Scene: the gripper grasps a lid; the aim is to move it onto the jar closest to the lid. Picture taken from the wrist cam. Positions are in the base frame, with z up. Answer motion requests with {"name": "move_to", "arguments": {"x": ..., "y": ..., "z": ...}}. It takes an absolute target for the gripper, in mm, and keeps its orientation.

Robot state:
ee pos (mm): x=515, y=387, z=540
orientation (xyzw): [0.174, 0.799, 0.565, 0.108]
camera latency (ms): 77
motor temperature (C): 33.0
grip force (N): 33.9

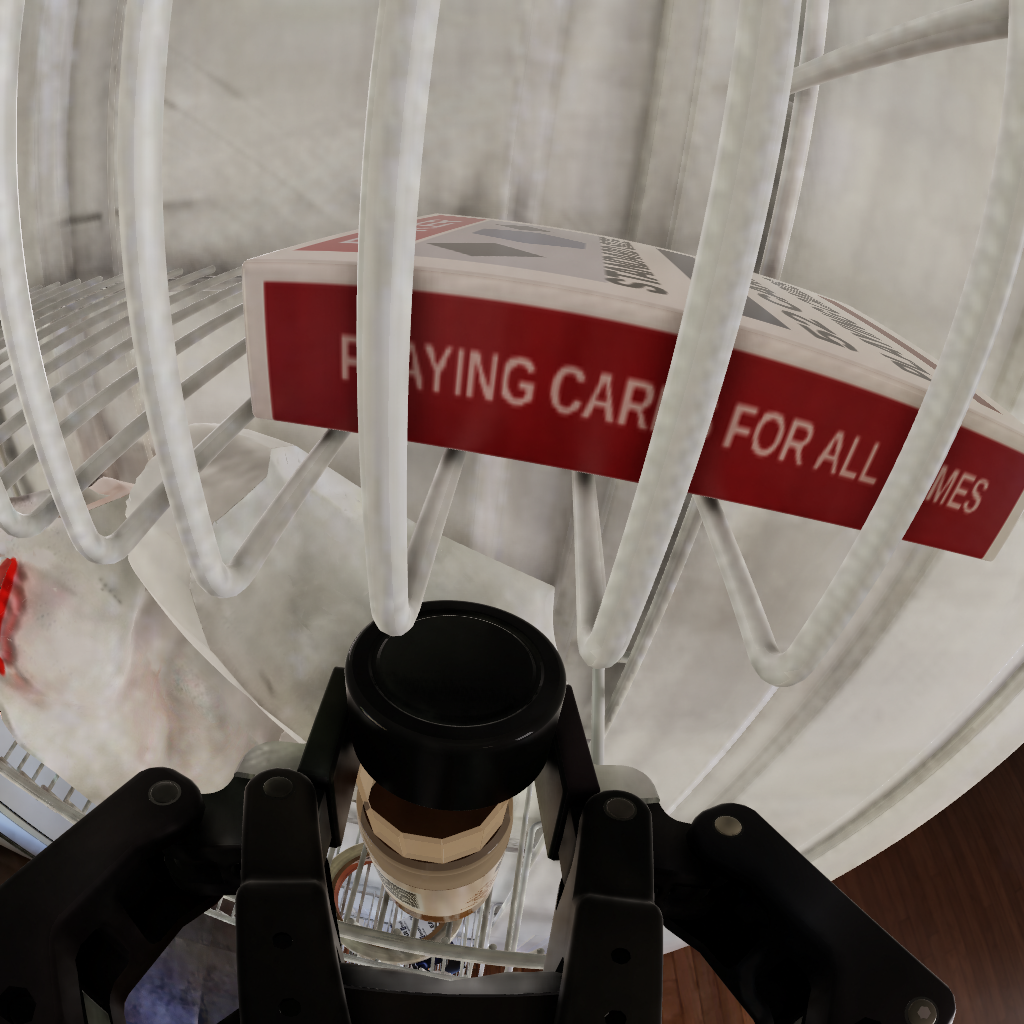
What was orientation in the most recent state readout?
[0.174, 0.799, 0.565, 0.108]
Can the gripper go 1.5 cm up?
{"name": "move_to", "arguments": {"x": 515, "y": 387, "z": 555}}
